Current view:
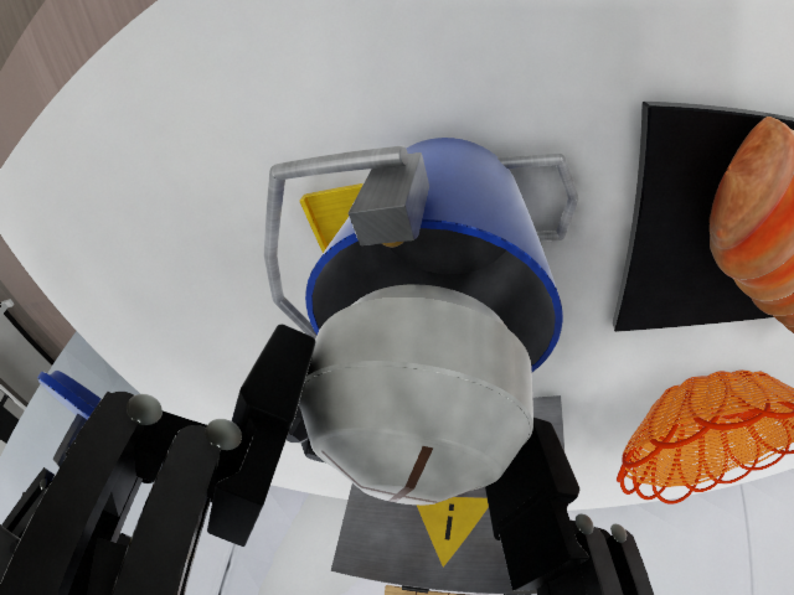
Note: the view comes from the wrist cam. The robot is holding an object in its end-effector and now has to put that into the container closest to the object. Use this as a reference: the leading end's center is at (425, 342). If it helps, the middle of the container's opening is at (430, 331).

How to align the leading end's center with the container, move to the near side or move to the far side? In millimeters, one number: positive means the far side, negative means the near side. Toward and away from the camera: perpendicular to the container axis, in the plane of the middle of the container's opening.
8
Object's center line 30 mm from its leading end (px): (403, 474)
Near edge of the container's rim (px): (445, 229)
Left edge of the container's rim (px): (312, 312)
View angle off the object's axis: 54 degrees
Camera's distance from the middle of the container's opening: 9.4 cm
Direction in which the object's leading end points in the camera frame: [0.17, -0.72, 0.67]
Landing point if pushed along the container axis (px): (430, 310)
